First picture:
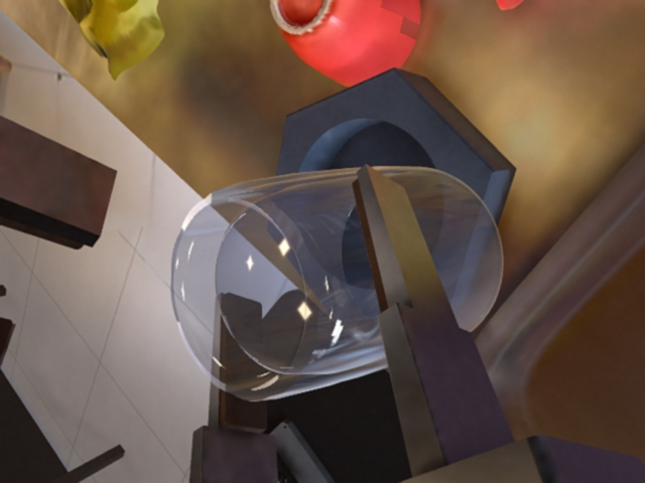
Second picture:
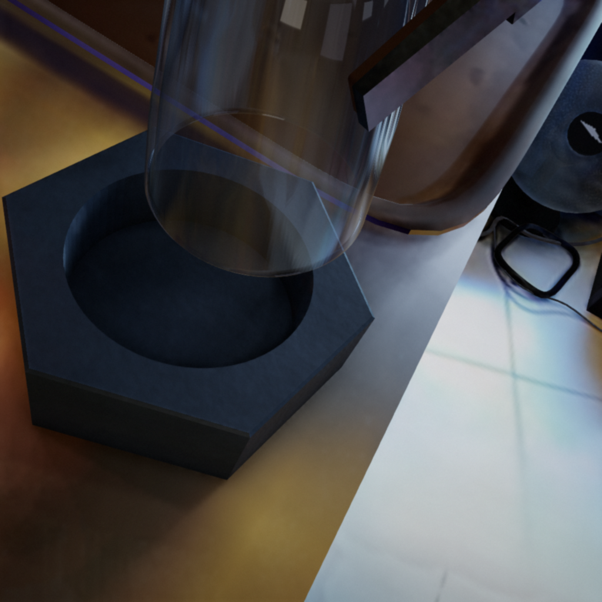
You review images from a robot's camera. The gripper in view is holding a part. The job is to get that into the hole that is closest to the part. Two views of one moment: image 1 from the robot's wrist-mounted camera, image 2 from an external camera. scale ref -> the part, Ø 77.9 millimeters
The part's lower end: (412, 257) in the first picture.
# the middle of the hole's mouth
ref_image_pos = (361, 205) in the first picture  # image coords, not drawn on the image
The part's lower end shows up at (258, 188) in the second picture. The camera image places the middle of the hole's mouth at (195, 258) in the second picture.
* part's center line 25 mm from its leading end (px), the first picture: (383, 263)
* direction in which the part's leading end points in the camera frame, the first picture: [0.60, -0.07, 0.80]
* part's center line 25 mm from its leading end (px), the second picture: (269, 135)
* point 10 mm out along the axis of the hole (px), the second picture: (199, 239)
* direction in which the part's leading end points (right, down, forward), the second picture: [-0.20, 0.53, 0.82]
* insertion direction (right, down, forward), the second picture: [-0.28, 0.56, 0.78]
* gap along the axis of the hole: 6.7 mm
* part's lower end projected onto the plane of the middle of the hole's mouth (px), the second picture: (254, 201)
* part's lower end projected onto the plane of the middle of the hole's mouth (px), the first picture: (418, 254)
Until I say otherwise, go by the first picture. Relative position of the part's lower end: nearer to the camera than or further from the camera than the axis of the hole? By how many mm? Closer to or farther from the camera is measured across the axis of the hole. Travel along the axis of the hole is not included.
21.1 mm nearer
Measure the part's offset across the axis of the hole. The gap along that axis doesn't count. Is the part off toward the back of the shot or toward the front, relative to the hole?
Toward the front
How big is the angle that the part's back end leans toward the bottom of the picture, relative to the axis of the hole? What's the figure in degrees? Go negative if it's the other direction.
-5
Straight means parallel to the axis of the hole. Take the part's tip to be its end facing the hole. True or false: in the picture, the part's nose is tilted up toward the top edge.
False
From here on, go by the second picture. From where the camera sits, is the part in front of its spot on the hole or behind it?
behind
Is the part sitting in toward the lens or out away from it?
out
